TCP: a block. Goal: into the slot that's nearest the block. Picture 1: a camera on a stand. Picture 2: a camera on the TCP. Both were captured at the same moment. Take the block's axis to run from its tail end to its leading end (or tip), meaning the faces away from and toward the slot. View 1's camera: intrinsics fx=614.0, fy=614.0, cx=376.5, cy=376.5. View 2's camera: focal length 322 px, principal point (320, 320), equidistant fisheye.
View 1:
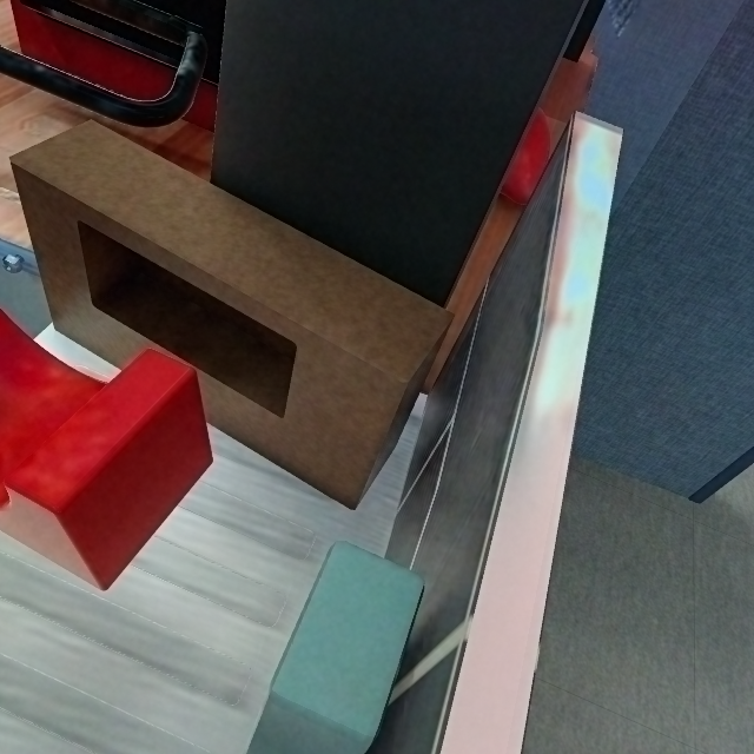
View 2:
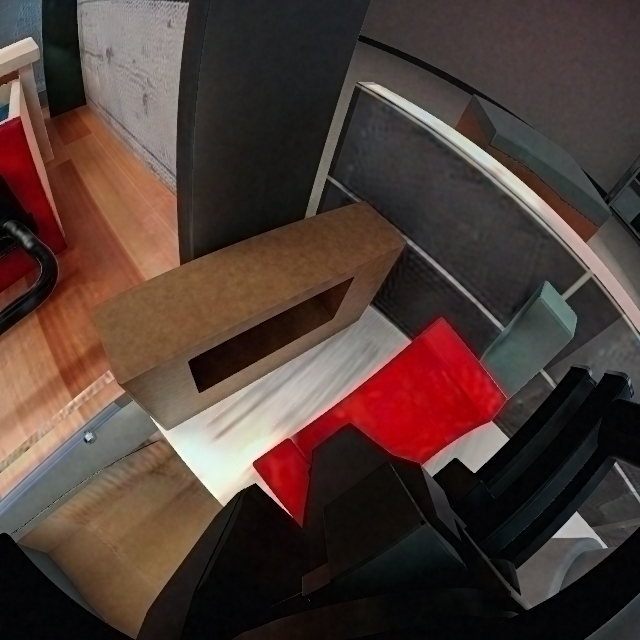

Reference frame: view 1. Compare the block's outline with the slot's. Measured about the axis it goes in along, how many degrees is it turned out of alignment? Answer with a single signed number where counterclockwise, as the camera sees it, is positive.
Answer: +7 degrees

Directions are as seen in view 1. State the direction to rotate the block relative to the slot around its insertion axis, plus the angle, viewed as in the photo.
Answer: clockwise, 7°

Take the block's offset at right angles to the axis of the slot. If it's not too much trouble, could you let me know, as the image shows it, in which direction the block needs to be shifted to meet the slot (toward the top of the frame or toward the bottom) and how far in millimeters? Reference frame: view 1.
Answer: Toward the bottom of the frame, 9.0 mm

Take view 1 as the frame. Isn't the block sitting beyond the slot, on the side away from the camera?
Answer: No

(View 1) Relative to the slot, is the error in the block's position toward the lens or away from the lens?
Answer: Toward the lens

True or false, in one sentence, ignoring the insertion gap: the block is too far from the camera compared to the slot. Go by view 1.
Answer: False, it is not too far from the camera.

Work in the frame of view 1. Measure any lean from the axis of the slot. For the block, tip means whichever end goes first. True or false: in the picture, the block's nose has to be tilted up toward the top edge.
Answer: False
